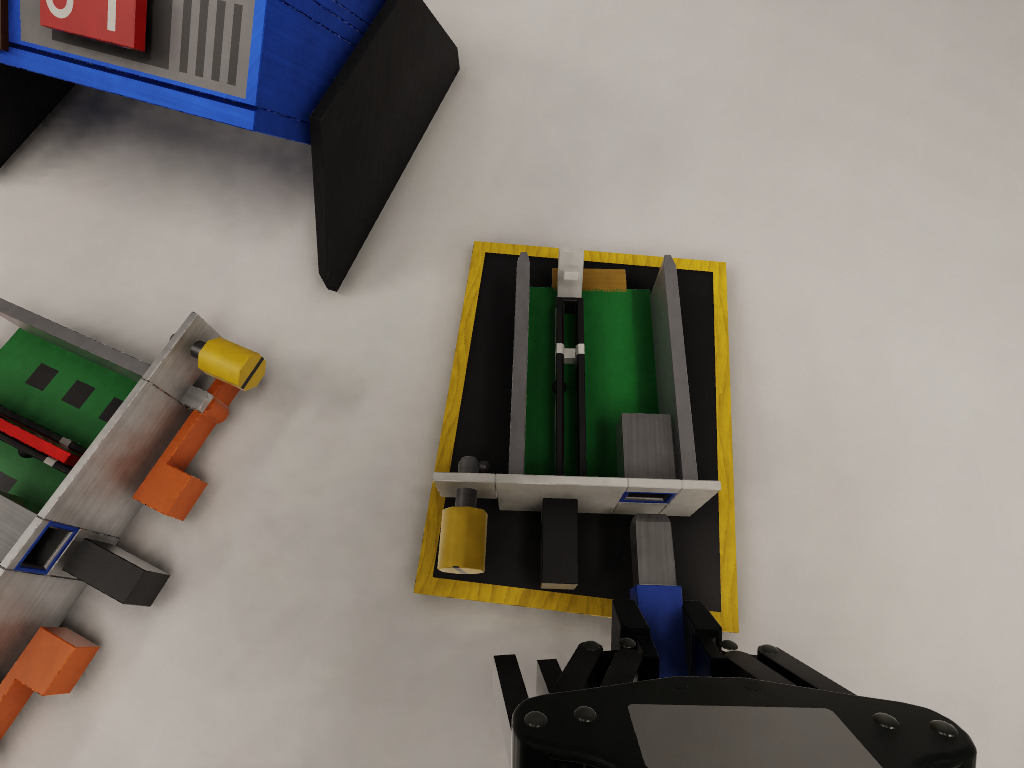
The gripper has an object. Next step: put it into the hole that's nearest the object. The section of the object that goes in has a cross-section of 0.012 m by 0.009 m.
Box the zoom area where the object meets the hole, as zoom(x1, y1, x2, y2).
zoom(540, 440, 750, 650)
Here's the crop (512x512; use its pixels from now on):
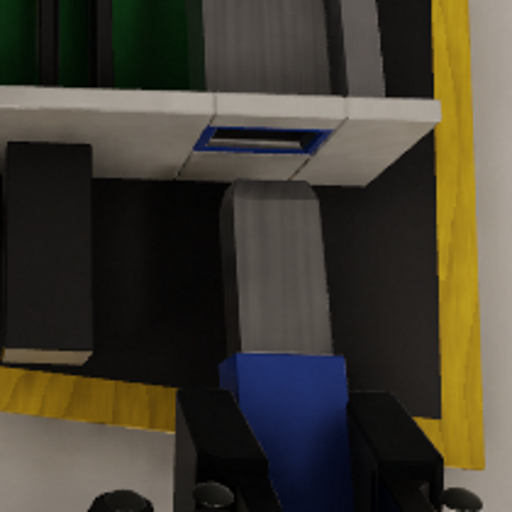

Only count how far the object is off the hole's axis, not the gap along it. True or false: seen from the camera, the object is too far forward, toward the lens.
False

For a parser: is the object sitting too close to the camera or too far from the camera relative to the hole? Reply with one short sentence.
It is too far from the camera.

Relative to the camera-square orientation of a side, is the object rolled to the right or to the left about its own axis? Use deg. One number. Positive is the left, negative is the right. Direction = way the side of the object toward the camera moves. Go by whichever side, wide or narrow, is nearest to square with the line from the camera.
-13

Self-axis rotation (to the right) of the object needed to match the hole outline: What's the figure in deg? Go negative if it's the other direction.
-1

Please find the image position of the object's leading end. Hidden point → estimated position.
(266, 185)

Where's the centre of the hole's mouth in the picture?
(261, 141)

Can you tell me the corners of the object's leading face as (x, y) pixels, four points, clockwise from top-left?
(232, 177), (313, 179), (299, 192), (221, 190)

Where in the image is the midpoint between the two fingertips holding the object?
(282, 454)

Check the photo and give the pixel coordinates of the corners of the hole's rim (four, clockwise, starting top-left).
(218, 129), (319, 132), (302, 152), (206, 149)

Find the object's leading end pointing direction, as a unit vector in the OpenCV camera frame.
[0.03, -0.90, 0.44]

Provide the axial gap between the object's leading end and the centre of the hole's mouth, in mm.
5.1

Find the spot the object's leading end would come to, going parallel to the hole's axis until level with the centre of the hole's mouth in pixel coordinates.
(264, 148)

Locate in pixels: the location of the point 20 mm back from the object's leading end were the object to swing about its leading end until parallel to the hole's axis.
(276, 335)
